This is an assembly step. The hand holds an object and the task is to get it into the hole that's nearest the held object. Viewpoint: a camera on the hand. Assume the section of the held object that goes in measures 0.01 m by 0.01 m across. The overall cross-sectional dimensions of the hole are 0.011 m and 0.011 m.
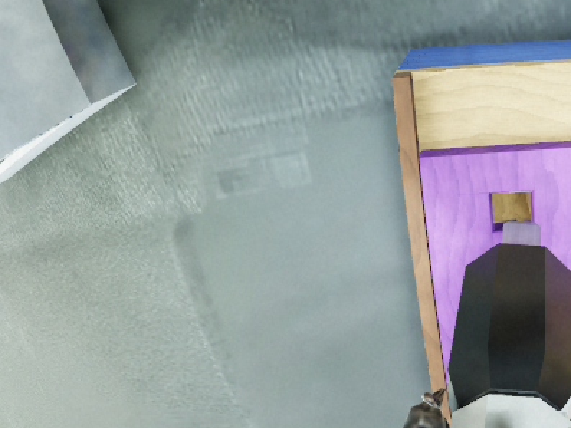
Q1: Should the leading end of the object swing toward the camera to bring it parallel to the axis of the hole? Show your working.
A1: If it were straight, the object would be seen about 26° from end-on
It's seen about 34° from end-on
Its back end leans 34 - 26 = 8° away from the camera, so its leading end points toward the camera
Answer: no

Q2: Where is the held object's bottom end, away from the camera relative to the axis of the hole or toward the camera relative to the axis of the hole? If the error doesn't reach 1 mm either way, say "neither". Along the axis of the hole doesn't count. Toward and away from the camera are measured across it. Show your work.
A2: Leading end at (521, 231), hole at (512, 212)
Gap along the axis ≈ 3.6 mm
Pushed straight in, it lands at (520, 225)
Its miss has a component of 14.7 px away from the camera
Scale that way ≈ 3.21 px/mm
Offset = 14.7 / 3.21 = 4.6 mm
Answer: away

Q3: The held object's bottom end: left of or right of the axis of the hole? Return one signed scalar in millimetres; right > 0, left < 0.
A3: 1.5

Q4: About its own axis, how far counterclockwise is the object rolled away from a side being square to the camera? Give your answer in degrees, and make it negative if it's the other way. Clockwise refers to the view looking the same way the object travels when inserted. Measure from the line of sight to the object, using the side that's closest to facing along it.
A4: -1

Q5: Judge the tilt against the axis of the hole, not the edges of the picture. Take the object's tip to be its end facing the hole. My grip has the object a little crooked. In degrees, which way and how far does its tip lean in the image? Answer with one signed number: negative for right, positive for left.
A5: -8°

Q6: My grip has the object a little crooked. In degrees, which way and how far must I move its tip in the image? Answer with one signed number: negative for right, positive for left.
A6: 8°

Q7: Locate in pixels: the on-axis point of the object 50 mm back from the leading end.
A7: (514, 364)

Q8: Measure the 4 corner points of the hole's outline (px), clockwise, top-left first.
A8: (490, 194), (532, 191), (533, 229), (492, 232)

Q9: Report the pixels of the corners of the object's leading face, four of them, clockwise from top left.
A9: (507, 218), (537, 220), (534, 244), (506, 242)

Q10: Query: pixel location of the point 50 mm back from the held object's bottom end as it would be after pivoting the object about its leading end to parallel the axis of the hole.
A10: (542, 337)

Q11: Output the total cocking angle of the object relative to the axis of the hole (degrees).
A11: 11 deg
